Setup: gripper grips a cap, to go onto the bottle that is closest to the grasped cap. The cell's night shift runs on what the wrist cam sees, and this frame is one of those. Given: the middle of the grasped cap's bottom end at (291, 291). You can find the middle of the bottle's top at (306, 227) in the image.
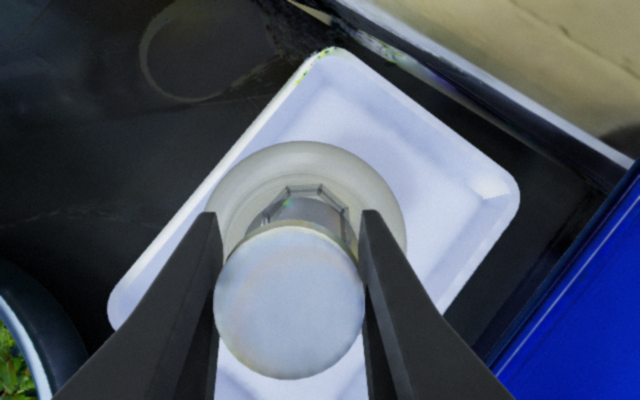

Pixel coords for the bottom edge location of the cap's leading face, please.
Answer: (291, 364)
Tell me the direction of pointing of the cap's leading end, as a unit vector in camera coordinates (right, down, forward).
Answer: [-0.02, 0.03, 1.00]
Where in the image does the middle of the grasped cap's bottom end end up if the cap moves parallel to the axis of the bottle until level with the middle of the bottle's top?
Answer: (292, 288)
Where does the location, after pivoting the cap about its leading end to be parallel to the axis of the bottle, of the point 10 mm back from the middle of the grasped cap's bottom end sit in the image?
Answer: (291, 293)
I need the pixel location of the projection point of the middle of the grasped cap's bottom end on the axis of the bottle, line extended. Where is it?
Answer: (308, 219)
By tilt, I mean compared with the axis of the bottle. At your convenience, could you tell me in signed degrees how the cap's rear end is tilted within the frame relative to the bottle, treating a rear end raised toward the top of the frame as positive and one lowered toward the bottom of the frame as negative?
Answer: -6°
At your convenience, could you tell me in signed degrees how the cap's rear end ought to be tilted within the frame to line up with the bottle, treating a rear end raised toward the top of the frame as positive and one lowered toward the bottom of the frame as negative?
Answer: +6°
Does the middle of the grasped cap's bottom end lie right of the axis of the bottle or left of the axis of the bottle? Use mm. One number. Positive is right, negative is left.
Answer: -3.7
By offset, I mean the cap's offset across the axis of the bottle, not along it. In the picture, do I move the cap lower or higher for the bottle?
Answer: Move it higher in the picture.
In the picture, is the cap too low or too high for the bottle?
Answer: It's too low in the picture.
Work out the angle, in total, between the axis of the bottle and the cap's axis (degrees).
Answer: 6°
